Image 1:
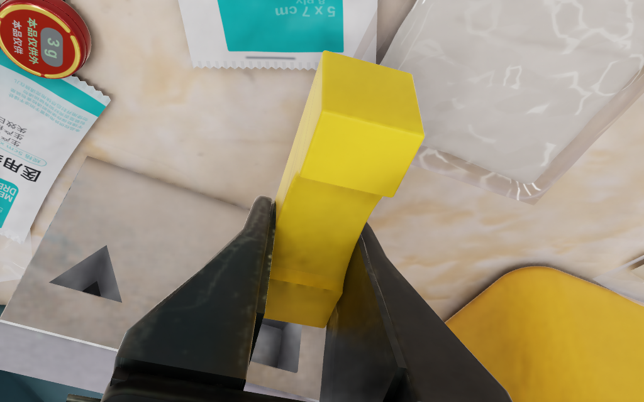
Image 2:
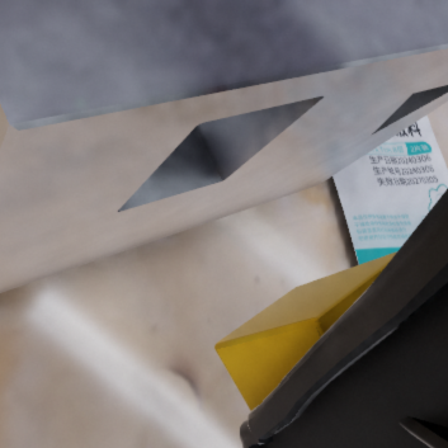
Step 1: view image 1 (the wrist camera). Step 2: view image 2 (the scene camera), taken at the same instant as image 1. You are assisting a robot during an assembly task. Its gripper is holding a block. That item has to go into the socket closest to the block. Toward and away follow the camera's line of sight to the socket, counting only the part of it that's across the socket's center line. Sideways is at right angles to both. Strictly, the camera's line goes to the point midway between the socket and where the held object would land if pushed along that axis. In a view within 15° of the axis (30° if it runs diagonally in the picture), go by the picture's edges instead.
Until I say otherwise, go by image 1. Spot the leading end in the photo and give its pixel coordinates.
(290, 288)
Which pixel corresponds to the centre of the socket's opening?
(266, 325)
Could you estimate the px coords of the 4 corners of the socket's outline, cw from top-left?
(238, 280), (304, 300), (297, 373), (223, 353)
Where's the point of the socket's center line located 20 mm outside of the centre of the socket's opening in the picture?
(287, 296)
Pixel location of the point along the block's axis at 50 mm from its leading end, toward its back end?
(337, 174)
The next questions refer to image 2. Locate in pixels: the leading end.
(303, 299)
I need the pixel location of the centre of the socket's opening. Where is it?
(213, 158)
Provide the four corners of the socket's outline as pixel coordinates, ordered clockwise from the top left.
(198, 123), (326, 95), (223, 180), (116, 212)
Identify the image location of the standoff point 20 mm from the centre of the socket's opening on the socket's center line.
(265, 264)
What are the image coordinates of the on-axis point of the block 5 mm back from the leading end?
(319, 326)
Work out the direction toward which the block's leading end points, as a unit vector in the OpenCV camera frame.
[-0.50, -0.86, 0.03]
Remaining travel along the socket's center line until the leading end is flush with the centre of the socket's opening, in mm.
27.7 mm
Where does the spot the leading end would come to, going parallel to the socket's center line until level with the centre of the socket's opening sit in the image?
(229, 149)
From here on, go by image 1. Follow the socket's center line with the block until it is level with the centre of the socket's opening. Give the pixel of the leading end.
(260, 329)
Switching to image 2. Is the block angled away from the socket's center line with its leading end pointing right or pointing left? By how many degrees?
left, 4 deg
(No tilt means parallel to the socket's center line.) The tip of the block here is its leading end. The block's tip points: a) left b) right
a
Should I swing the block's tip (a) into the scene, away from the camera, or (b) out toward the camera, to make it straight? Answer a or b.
a
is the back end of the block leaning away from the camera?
yes
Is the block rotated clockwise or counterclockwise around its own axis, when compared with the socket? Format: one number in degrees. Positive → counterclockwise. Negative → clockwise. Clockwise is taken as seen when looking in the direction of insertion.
2
